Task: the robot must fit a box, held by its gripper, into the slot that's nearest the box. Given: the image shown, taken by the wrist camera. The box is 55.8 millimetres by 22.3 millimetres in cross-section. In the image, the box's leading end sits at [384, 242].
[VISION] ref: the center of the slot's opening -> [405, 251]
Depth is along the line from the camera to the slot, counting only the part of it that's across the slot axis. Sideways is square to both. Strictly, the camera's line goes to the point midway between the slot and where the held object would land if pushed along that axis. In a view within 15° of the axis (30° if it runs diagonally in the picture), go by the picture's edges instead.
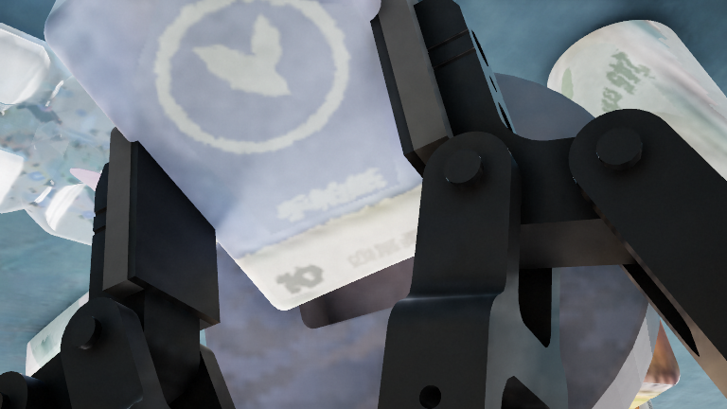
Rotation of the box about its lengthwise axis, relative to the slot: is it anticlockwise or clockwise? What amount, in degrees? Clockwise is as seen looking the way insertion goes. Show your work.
Across its leading end, its midline runs from [279, 285] to [499, 195]
Matched to the slot, that would run from [280, 284] to [499, 196]
So it's rolled about 1° anticlockwise
Answer: 1° anticlockwise
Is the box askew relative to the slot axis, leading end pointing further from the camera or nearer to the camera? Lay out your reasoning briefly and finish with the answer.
If it were straight, the box would be seen about 35° from end-on
It's seen about 55° from end-on
Its back end leans 55 - 35 = 20° further from the camera, so its leading end points nearer to the camera
Answer: Nearer
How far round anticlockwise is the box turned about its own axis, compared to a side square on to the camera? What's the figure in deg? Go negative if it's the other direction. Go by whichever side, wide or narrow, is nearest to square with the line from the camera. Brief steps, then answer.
Across its leading end, its midline runs from [279, 285] to [499, 195]
Square to the camera, that would run from [282, 313] to [486, 172]
So it's rolled about 21° clockwise
Answer: -21
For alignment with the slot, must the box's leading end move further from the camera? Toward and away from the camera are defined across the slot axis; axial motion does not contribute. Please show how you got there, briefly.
Leading end at [384, 242], slot at [405, 251]
Gap along the axis ≈ 17.7 mm
Pushed straight in, it lands at [410, 277]
Its miss has a component of 23.8 px nearer to the camera
Scale that way ≈ 3.57 px/mm
Offset = 23.8 / 3.57 = 6.7 mm
Answer: Yes
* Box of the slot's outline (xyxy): [288, 173, 538, 327]
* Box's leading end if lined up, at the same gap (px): [379, 215]
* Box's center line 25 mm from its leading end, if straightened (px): [339, 181]
